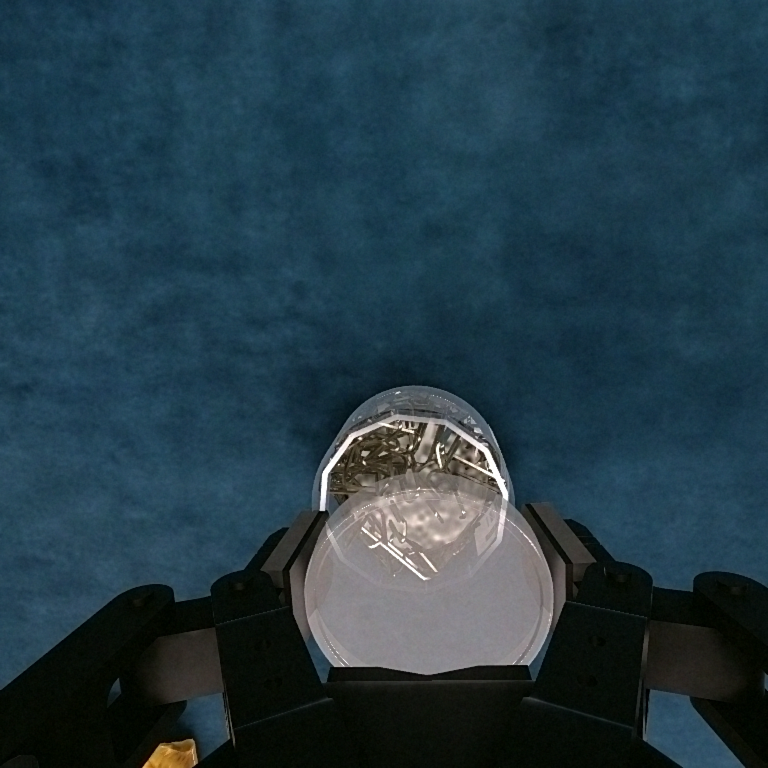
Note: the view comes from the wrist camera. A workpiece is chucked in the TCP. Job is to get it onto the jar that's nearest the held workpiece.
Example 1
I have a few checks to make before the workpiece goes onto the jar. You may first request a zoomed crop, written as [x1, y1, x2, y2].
[160, 260, 630, 730]
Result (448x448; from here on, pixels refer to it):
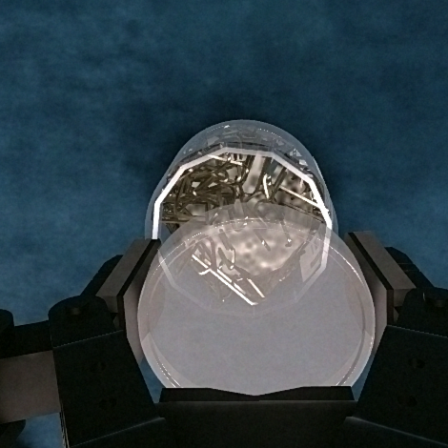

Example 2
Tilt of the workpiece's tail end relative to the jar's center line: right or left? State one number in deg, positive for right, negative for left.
1

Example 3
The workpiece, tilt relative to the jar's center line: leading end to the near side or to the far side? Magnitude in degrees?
near side, 3°

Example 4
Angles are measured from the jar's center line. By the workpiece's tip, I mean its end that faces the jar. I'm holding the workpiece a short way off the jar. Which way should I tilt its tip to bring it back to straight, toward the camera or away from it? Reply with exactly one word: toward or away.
away

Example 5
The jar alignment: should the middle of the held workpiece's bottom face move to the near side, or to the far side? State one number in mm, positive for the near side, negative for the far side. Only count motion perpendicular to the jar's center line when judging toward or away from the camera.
12.9

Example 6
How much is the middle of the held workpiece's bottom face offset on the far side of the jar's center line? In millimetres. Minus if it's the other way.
12.9

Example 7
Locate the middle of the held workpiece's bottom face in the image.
(254, 306)

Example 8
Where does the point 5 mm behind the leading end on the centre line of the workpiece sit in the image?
(254, 318)

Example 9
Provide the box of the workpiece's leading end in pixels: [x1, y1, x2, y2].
[143, 202, 367, 401]

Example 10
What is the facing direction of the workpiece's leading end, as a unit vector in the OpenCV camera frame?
[0.06, -0.23, 0.97]

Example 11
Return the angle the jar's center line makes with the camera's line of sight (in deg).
23°

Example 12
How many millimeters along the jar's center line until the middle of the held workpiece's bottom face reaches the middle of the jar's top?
14.9 mm

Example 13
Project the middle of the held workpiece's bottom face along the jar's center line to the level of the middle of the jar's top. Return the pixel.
(254, 279)

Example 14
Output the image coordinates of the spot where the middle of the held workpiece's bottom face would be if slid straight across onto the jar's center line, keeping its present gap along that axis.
(238, 258)

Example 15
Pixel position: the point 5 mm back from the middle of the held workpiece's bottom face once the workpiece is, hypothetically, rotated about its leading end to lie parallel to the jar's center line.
(254, 317)

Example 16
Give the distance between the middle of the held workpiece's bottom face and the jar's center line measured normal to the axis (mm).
13.8 mm

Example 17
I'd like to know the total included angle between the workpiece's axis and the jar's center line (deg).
3°
